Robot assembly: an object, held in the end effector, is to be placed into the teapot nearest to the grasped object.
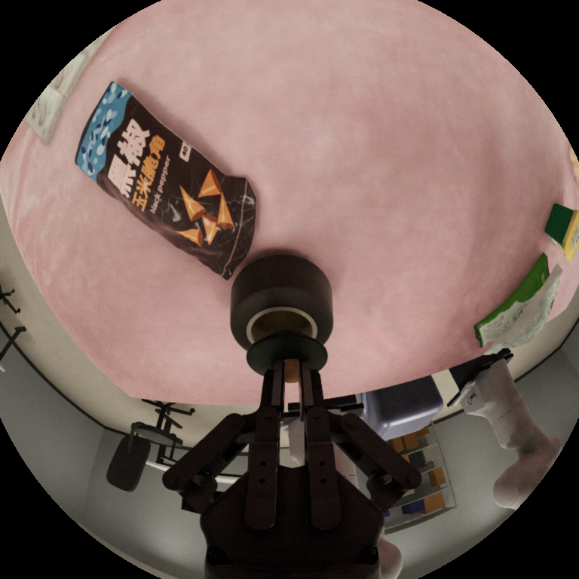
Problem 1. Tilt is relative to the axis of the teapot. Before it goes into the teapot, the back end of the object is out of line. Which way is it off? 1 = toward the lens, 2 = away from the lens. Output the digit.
2
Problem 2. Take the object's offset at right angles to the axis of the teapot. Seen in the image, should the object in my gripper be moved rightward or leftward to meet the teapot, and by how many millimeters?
Leftward, 3.7 mm
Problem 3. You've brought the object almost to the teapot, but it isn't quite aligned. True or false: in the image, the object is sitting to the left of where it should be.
False
